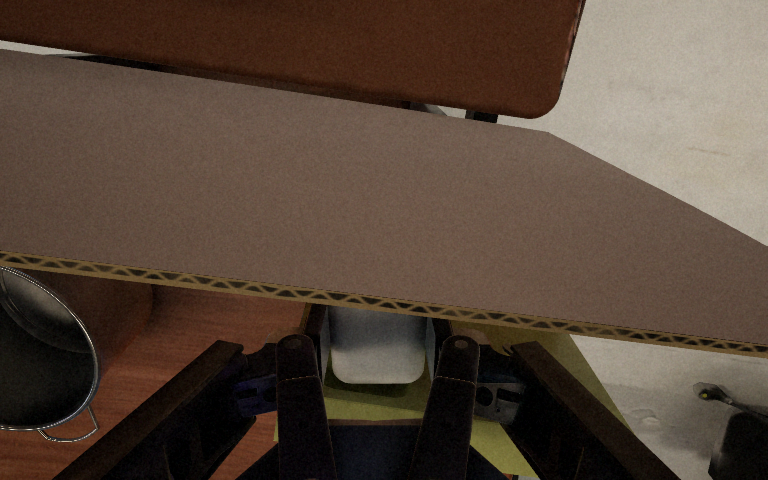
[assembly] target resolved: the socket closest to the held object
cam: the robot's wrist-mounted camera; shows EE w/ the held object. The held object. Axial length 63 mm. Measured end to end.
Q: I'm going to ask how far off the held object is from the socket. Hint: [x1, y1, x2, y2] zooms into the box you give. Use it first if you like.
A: [230, 240, 440, 450]
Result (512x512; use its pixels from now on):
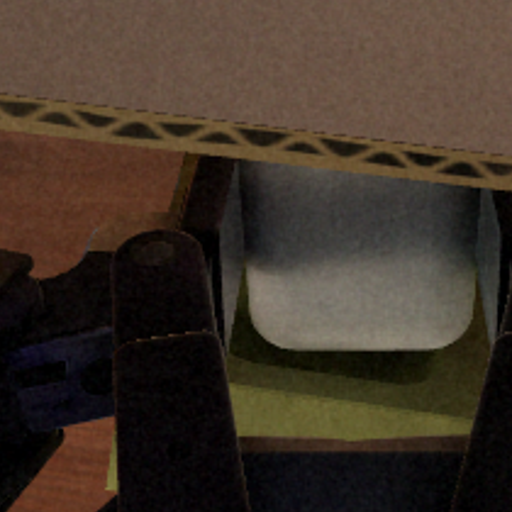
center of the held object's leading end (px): [361, 297]
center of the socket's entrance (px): [328, 322]
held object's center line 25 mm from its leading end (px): [361, 196]
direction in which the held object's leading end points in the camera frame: [0.00, 0.81, 0.58]
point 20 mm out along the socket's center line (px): [348, 230]
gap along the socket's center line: 7.8 mm
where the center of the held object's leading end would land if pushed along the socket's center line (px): [353, 332]
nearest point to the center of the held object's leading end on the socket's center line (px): [336, 287]
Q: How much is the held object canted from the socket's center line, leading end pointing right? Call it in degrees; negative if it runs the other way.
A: +9.0
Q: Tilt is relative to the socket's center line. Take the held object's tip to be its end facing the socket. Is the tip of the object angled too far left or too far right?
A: Too far right
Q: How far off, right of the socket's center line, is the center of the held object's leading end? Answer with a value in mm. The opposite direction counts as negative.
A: +4.8
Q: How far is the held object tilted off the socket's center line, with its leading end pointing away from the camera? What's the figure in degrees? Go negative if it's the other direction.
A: +14.5
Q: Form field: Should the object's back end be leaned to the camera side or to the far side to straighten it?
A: The back end should be leaned 14.5° to the far side.
